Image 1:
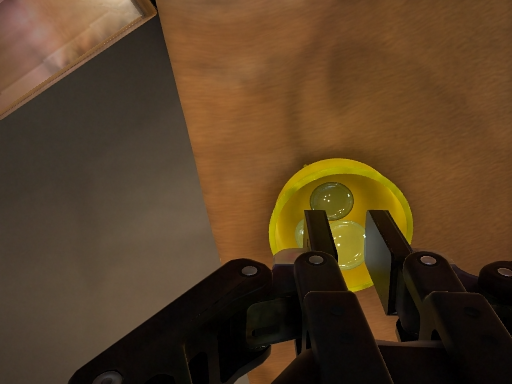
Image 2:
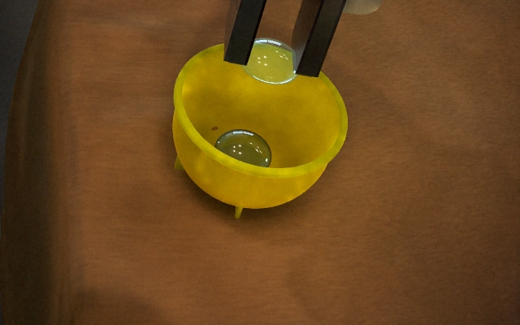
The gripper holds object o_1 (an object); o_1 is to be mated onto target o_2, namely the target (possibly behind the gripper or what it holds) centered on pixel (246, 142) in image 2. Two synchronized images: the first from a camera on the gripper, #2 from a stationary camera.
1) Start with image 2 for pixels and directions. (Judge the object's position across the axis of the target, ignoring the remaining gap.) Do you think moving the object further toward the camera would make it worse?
No

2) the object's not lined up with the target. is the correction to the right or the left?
to the right

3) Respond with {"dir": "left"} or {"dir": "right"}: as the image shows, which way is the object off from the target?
{"dir": "left"}

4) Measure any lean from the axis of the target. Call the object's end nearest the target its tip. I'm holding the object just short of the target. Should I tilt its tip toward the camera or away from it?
Away from the camera.
